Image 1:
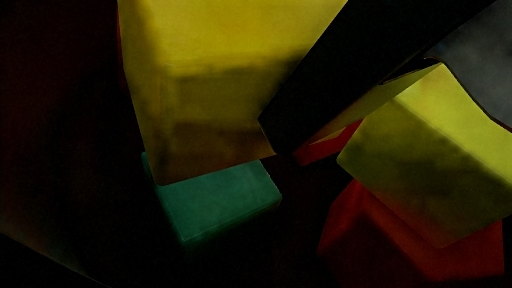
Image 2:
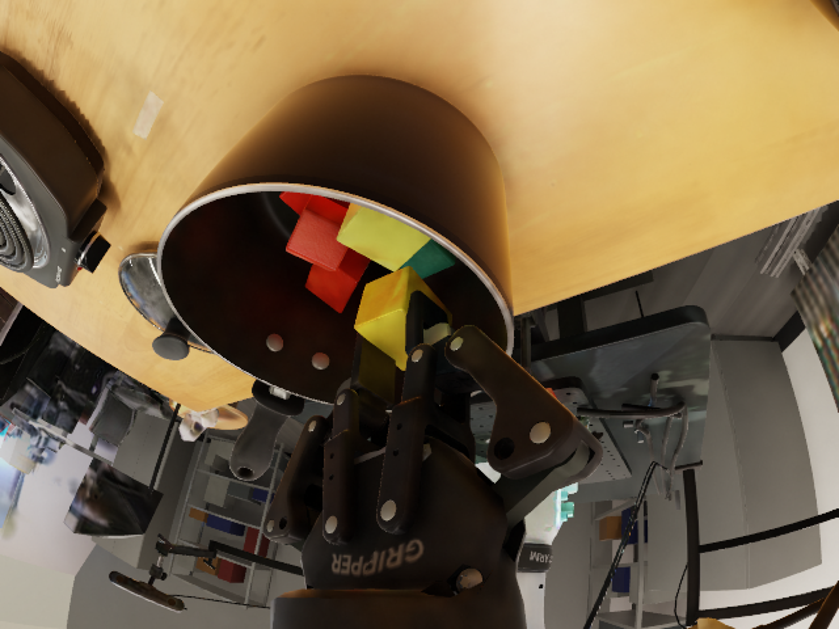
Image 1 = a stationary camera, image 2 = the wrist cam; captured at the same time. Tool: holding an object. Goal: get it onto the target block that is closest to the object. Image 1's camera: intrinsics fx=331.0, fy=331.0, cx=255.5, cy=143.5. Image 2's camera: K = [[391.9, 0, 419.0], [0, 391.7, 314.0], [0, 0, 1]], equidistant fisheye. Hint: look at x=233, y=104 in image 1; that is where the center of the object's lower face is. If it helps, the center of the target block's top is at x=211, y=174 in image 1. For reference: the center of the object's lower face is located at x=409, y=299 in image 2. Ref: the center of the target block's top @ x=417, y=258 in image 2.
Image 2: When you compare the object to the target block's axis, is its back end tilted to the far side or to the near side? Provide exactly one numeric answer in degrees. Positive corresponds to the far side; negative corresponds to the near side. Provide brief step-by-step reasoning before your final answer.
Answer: If it were straight, the object would be seen about 53° from end-on
It's seen about 47° from end-on
Its back end leans 53 - 47 = 6° to the near side, so its leading end points to the far side
Final answer: -6
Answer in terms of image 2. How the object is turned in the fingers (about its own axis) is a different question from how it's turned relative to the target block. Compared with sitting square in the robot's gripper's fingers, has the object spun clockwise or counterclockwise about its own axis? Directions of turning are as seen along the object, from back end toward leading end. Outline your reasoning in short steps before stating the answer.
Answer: Across its leading end, its midline runs from x=388, y=308 to x=432, y=290
Square in the fingers, that would run from x=390, y=309 to x=430, y=288
So it's rolled about 7° clockwise
Final answer: clockwise
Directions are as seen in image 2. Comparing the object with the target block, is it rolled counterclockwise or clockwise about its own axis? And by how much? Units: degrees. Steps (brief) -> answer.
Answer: Across its leading end, its midline runs from x=388, y=308 to x=432, y=290
Matched to the target block, that would run from x=389, y=309 to x=431, y=288
So it's rolled about 5° clockwise
Final answer: clockwise, 5 deg
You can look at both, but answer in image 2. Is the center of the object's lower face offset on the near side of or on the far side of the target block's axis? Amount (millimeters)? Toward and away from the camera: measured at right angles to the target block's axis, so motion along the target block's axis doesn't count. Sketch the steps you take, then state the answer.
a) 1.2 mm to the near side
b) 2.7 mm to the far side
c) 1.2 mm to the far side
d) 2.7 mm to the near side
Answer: Image 2: leading end at x=409, y=299, target block at x=417, y=258
Image 1: leading end at x=233, y=104, target block at x=211, y=174
Let g be the gap along the axis, d the offset away from image 2's camera, and s the offset to the right in image 2
s ≈ -0.1 mm
In image 2 it looks 21.4 mm out along the axis: 0.73 g + 0.69 d = 21.4
In image 1 it looks 2.6 mm across the axis (right is positive): -0.97 d - 0.25 s = 2.6
Solving: g = 31.8 mm, d = -2.7 mm
Final answer: d
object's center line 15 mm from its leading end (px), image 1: x=251, y=52
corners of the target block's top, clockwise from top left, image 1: x=138, y=151, x=235, y=118, x=285, y=197, x=181, y=247
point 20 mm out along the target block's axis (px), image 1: x=217, y=134
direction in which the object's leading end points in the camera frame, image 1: [-0.26, 0.51, 0.82]
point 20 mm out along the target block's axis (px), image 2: x=412, y=285
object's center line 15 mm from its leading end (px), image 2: x=406, y=321
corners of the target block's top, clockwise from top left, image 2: x=379, y=252, x=421, y=229, x=456, y=265, x=414, y=283
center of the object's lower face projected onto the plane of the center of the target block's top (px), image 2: x=418, y=255
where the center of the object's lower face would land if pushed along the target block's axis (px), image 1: x=220, y=177
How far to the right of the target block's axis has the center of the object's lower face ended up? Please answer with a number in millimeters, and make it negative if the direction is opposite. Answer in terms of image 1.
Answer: 2.6
